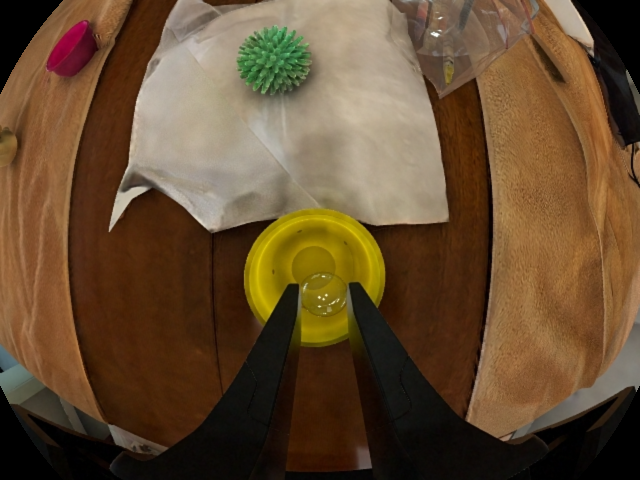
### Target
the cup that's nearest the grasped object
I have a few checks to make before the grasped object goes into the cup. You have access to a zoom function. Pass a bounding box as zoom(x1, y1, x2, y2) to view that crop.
zoom(200, 180, 490, 470)
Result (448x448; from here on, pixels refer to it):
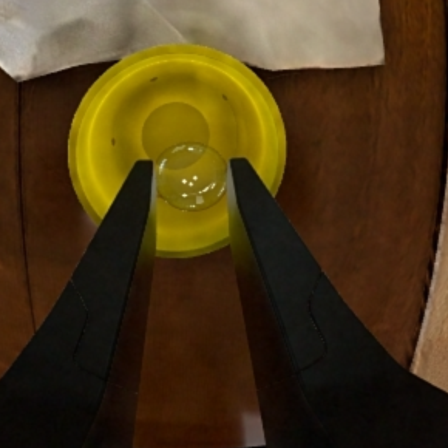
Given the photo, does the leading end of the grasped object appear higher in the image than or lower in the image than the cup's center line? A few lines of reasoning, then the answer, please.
Leading end at [190, 172], cup at [178, 157]
Gap along the axis ≈ 3.7 mm
Pushed straight in, it lands at [189, 169]
Its miss has a component of 11.8 px toward the bottom of the picture
Scale that way ≈ 3.69 px/mm
Offset = 11.8 / 3.69 = 3.2 mm
=> Lower
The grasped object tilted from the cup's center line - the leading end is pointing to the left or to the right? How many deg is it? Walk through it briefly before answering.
Leading end at [190, 172]
10 mm back along its center line: [194, 190]
If it were straight, that would be at [193, 183]
The difference has a component of 1.1 px to the right
At about 4.38 px/mm, that's 1.1 / 4.38 = 0.3 mm
Its tail end leans asin(0.3 / 10) = 2° that way, so its leading end points to the left
=> 2 degrees left
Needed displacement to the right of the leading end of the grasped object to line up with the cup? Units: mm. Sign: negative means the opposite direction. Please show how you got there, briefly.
Leading end at [190, 172], cup at [178, 157]
Gap along the axis ≈ 3.7 mm
Pushed straight in, it lands at [189, 169]
Its miss has a component of 11.5 px to the right
Scale that way ≈ 3.81 px/mm
Offset = 11.5 / 3.81 = 3.0 mm
=> -3.0
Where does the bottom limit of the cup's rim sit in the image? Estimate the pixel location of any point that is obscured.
[178, 252]
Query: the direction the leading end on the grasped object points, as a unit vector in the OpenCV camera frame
[-0.07, -0.21, 0.98]
